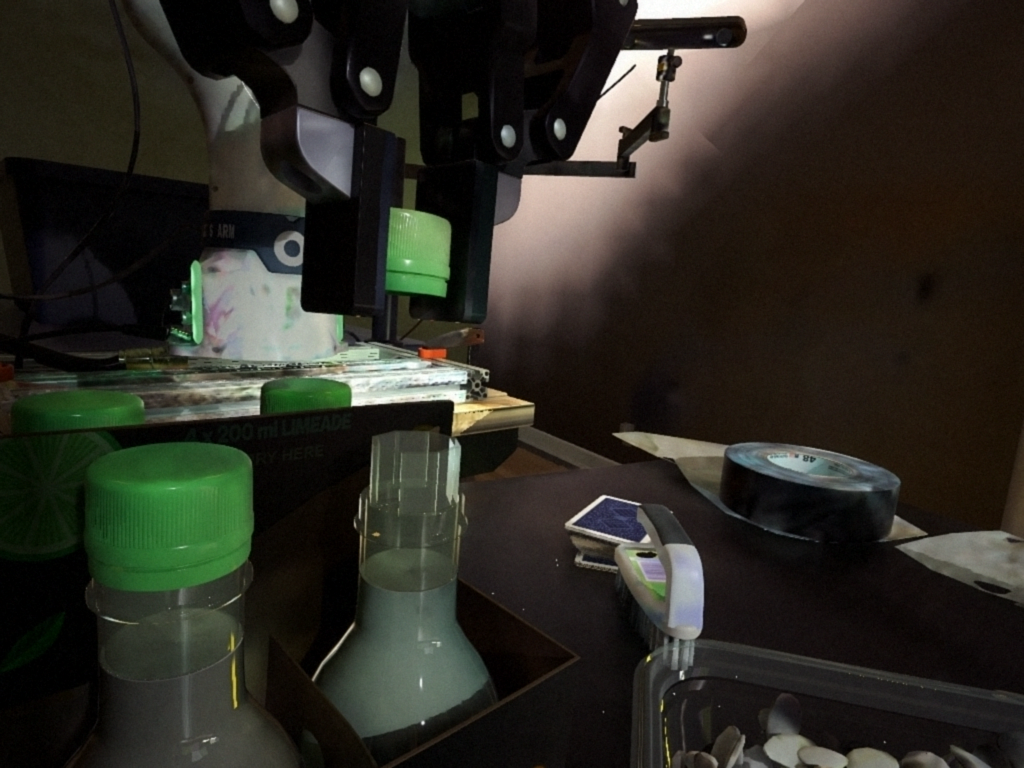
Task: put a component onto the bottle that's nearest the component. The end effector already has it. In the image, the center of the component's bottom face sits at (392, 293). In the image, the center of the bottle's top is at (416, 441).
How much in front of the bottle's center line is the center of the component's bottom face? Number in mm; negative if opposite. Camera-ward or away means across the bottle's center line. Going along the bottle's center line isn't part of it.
-11.4
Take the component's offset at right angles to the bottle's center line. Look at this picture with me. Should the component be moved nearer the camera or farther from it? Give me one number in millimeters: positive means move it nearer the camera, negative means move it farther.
+11.4 mm
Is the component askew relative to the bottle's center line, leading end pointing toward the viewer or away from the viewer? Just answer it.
toward
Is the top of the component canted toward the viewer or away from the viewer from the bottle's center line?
away
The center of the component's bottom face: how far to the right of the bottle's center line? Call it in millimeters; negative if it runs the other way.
-7.1
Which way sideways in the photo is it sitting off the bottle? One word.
left
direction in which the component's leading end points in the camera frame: [-0.08, 0.99, 0.09]
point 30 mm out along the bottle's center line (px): (423, 309)
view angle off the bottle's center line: 75 degrees
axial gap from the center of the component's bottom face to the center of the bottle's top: 32.6 mm
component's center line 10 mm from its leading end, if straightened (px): (394, 249)
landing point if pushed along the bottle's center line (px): (386, 427)
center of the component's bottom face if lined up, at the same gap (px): (424, 297)
